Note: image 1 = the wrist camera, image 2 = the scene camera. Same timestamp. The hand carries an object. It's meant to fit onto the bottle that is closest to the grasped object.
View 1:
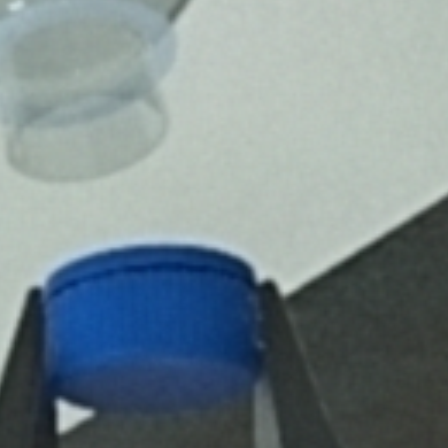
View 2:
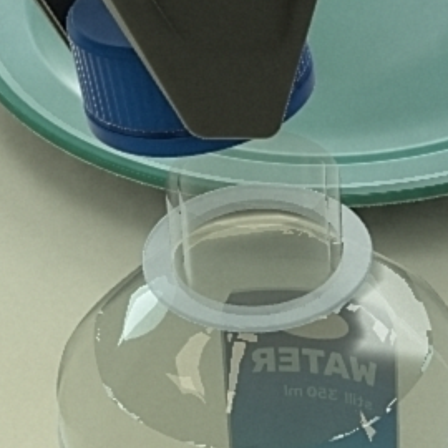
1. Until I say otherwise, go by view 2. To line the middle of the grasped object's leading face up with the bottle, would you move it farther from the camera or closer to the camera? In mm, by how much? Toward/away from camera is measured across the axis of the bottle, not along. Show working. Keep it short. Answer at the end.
View 2: leading end at (201, 97), bottle at (252, 180)
View 1: leading end at (149, 284), bottle at (88, 138)
Let g be the gap along the axis, d the offset away from view 2's camera, and s the offset to the right in view 2
s ≈ -6.0 mm
In view 2 it looks 11.1 mm out along the axis: 0.8 g + 0.6 d + 0.01 s = 11.1
In view 1 it looks 21.9 mm out along the axis: 0.86 g - 0.27 d - 0.44 s = 21.9
Solving: g = 19.9 mm, d = -7.9 mm
So: farther, 7.9 mm

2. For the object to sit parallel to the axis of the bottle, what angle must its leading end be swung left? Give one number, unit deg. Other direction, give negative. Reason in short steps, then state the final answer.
Leading end at (201, 97)
10 mm back along its center line: (186, 30)
If it were straight, that would be at (196, 33)
The difference has a component of 9.9 px left
At about 7.85 px/mm, that's 9.9 / 7.85 = 1.3 mm
Its tail end leans asin(1.3 / 10) = 7° that way, so its leading end points right
So: 7

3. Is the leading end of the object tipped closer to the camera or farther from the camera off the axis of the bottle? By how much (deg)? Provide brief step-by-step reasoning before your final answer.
If it were straight, the object would be seen about 55° from end-on
It's seen about 62° from end-on
Its tail end leans 62 - 55 = 7° farther from the camera, so its leading end points closer to the camera
So: closer, 7°

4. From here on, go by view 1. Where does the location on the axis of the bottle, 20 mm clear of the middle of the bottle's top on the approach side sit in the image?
(118, 264)

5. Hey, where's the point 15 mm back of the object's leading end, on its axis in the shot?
(156, 387)

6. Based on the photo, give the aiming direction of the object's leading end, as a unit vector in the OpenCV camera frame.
[-0.05, -0.94, 0.33]

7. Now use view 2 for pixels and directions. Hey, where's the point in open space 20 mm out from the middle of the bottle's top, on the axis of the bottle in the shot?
(244, 59)

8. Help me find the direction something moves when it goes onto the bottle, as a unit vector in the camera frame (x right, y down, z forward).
[0.08, 0.80, 0.60]

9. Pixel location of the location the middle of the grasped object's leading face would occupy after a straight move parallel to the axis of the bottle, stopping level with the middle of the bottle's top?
(210, 219)

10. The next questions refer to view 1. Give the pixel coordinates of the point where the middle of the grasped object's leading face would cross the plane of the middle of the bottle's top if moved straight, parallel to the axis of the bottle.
(119, 164)

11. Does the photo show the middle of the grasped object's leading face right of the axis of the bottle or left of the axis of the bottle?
right
